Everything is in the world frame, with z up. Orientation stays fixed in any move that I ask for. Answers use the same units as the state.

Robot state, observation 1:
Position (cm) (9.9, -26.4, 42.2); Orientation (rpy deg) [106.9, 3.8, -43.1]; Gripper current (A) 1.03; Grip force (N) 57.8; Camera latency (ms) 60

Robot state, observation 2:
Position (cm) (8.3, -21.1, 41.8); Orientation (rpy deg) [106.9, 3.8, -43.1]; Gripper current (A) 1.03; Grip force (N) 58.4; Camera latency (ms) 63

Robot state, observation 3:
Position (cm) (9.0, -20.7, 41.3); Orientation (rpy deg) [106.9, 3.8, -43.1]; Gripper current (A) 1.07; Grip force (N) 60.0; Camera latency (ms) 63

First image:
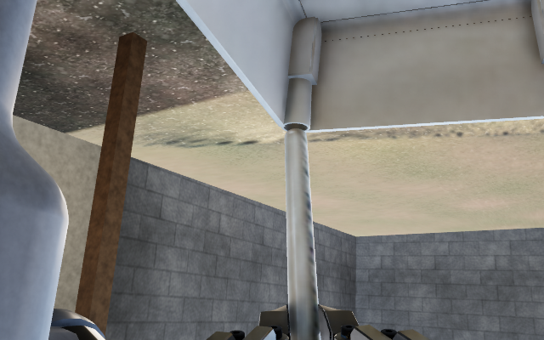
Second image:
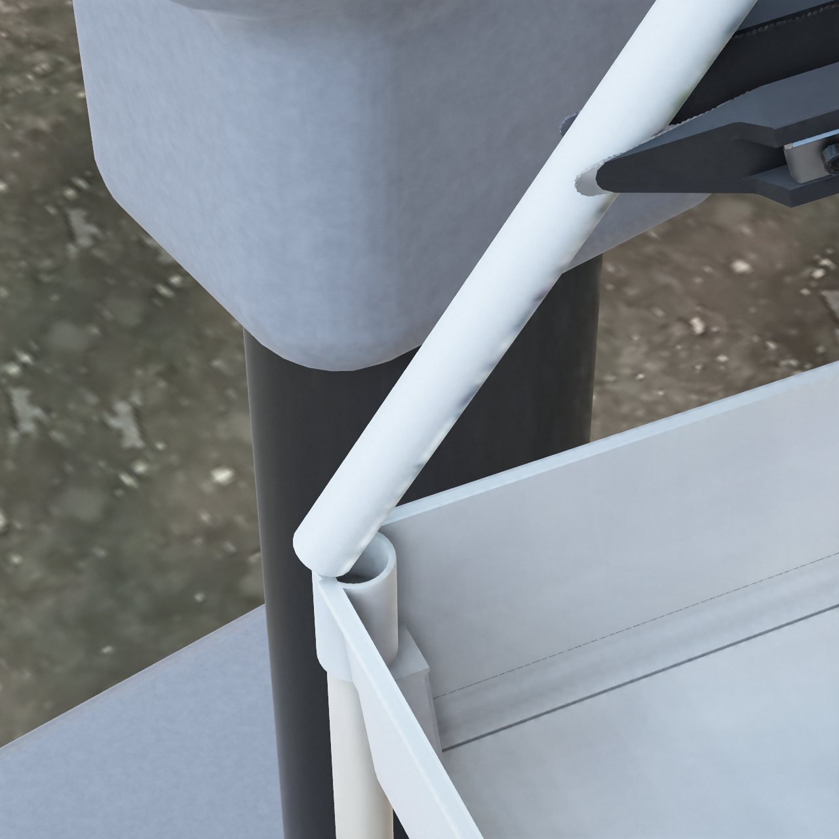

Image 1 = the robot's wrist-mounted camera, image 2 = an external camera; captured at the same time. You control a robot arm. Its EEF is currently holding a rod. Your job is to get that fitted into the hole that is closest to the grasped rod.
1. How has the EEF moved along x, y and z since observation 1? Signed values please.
(-0.9, 5.7, -0.9)

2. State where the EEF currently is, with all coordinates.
(9.0, -20.7, 41.3)
